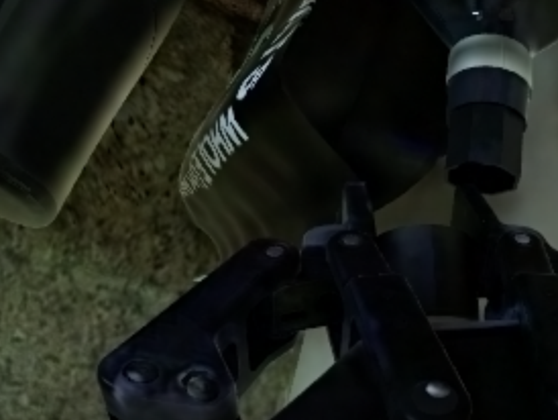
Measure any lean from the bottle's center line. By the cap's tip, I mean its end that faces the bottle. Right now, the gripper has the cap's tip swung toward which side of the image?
Left
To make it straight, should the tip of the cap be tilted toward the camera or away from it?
The tip should be tilted 7° toward the camera.
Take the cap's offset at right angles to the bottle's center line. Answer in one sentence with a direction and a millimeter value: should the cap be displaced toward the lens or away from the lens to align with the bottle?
It should be displaced 6 mm away from the lens.
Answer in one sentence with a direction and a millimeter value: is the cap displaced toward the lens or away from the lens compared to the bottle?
It is displaced 6 mm toward the lens.
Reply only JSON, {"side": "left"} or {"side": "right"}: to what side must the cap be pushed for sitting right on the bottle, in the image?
{"side": "right"}
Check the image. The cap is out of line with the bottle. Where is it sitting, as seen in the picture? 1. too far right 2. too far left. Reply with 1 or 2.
2
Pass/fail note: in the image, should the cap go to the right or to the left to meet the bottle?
To the right
